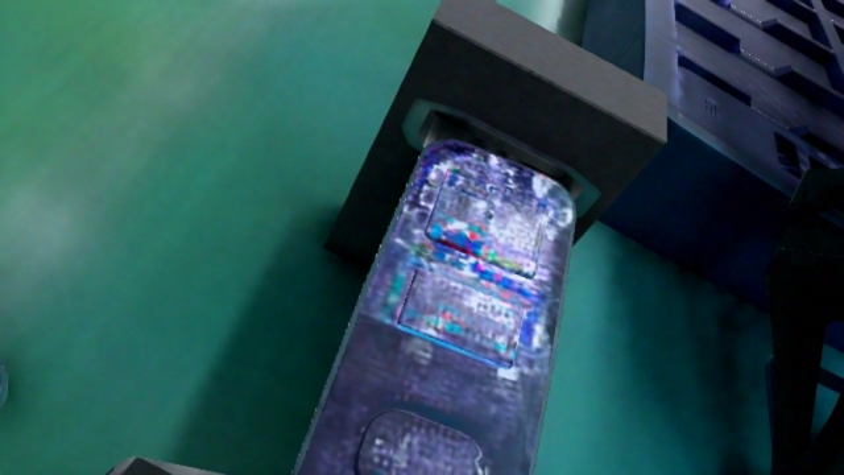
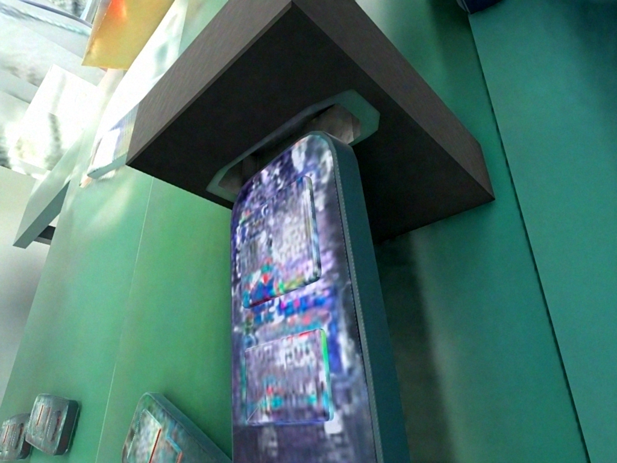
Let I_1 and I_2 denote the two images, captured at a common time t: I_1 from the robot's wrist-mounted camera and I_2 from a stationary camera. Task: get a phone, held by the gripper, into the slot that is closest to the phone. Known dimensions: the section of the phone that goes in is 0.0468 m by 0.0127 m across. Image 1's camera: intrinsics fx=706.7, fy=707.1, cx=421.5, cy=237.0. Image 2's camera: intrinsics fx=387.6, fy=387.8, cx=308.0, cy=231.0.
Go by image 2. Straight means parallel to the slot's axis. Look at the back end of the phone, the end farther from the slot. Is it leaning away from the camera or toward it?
Away

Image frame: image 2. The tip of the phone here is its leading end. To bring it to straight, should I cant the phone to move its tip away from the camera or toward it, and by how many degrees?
Tip away from the camera, 3°

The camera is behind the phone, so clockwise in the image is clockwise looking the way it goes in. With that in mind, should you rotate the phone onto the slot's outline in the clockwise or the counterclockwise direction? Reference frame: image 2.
Rotate it in the clockwise direction.

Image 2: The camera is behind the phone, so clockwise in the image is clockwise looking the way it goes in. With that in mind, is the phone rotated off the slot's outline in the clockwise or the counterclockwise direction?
It's rotated off in the counterclockwise direction.

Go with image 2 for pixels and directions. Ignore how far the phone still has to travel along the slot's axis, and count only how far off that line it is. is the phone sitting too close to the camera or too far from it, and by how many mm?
too close to the camera, 0.9 mm

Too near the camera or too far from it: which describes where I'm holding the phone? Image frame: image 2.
Too near the camera.

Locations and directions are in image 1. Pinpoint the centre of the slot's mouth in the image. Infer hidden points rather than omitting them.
[499, 162]

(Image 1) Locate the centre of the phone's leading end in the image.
[501, 167]

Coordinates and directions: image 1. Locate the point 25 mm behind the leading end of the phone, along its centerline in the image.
[483, 229]

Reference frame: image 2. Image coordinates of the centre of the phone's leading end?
[284, 163]

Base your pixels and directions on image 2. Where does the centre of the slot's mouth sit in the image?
[283, 158]

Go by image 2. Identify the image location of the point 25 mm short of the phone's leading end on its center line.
[290, 245]

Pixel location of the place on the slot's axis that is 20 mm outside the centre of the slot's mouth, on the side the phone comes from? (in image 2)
[283, 219]

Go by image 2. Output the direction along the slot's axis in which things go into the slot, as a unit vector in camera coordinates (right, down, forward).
[-0.02, -0.89, 0.45]

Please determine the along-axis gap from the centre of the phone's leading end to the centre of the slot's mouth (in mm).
2.5 mm

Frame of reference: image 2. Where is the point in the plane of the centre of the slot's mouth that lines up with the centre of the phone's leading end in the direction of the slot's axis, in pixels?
[284, 156]

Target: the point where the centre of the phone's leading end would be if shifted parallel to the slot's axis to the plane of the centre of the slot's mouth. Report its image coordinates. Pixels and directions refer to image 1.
[502, 162]

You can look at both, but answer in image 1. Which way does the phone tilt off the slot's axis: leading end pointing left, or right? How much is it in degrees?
Right, 1°

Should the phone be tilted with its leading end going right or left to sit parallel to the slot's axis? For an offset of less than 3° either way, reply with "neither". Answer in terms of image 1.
neither
